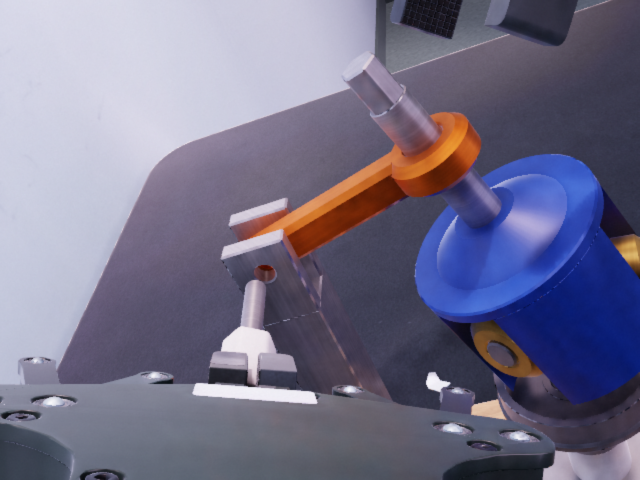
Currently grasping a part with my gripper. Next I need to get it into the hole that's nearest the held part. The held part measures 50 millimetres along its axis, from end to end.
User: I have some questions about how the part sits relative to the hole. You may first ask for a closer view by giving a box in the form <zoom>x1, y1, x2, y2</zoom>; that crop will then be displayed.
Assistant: <zoom>190, 240, 340, 390</zoom>
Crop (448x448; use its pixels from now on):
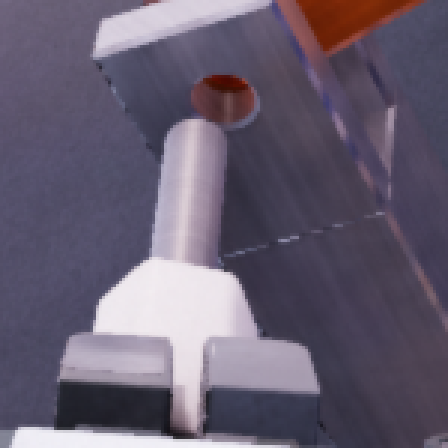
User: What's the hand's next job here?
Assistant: Tilt the part's rear end 2° left and 8° farther from the camera, pivoting on its leading end. Shift the part 1.9 mm right. Then guide it straight in.
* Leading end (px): (197, 139)
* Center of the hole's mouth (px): (222, 101)
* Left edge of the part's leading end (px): (166, 135)
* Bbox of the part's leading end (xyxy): [166, 114, 227, 165]
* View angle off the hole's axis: 41°
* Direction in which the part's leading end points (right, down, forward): [-0.01, -0.50, 0.87]
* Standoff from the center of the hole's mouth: 6.4 mm
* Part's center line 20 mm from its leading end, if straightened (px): (171, 284)
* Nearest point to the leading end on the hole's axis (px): (215, 143)
